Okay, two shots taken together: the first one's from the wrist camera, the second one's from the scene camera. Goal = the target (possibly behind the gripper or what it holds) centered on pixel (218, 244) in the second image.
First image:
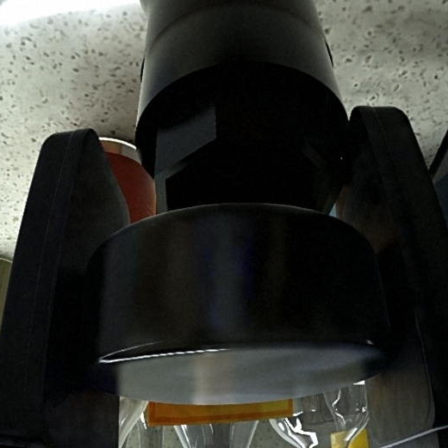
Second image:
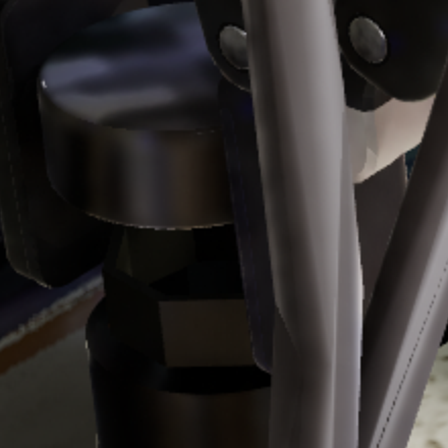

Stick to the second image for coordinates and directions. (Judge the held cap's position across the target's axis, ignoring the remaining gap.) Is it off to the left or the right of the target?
left

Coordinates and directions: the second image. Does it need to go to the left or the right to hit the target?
right

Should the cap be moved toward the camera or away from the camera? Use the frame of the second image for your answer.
away from the camera
